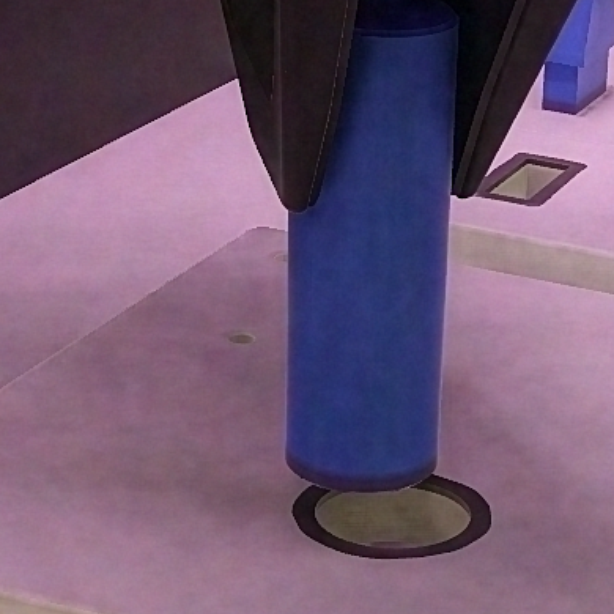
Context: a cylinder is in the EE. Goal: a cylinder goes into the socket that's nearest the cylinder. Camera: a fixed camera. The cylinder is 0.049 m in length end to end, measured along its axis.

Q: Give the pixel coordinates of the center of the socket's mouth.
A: [393, 512]
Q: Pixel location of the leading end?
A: [361, 461]
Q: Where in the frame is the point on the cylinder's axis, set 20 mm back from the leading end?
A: [367, 288]
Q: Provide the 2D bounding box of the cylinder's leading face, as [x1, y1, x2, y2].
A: [284, 428, 437, 496]
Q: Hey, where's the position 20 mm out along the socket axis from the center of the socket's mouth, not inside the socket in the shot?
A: [398, 346]
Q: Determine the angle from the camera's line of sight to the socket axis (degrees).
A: 63
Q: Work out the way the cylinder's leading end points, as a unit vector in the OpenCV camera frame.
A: [-0.12, 0.87, 0.47]
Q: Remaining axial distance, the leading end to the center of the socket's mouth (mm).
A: 8.4 mm
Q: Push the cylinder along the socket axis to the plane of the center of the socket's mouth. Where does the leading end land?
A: [360, 531]
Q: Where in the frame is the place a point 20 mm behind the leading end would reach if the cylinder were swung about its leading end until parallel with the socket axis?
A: [365, 287]
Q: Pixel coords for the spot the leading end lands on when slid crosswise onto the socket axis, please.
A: [395, 444]
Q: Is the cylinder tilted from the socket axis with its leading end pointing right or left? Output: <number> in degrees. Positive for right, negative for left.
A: -1
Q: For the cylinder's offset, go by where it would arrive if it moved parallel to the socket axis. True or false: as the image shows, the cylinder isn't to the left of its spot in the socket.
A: False
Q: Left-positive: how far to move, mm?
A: -3.5 mm
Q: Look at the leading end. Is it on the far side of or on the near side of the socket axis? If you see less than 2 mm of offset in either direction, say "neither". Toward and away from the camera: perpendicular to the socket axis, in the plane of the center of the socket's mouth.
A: Near side
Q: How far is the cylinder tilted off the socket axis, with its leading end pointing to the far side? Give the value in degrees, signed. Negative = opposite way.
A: 1
